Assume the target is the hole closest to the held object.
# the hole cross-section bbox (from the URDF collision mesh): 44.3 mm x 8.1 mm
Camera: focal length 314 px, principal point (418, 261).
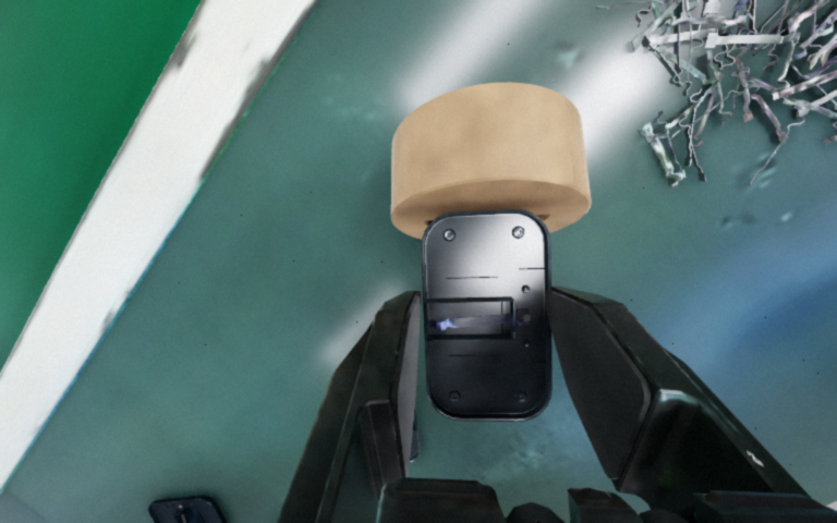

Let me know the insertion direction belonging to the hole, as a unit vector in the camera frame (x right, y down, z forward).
[0.00, -0.98, 0.20]
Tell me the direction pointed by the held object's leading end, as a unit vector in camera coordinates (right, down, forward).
[-0.04, -1.00, -0.08]
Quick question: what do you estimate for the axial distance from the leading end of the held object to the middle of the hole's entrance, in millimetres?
2
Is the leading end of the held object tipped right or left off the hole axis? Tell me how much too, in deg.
1 degree right
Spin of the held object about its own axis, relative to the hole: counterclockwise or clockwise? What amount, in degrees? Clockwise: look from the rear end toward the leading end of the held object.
3 degrees clockwise
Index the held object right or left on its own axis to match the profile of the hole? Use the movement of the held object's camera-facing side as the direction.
left
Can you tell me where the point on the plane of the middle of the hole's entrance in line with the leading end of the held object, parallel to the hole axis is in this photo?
(482, 205)
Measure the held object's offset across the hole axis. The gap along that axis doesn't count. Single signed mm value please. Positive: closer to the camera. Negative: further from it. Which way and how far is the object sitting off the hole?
16
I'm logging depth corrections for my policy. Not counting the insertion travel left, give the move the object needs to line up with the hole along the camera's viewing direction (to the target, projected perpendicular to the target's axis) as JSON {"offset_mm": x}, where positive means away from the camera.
{"offset_mm": 16}
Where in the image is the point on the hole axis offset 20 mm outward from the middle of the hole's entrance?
(487, 274)
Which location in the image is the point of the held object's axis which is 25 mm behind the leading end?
(485, 288)
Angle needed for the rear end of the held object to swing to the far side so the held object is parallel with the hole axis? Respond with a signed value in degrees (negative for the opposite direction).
-16
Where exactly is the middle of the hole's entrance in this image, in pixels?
(485, 221)
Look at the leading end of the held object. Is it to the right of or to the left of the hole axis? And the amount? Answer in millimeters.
0 mm
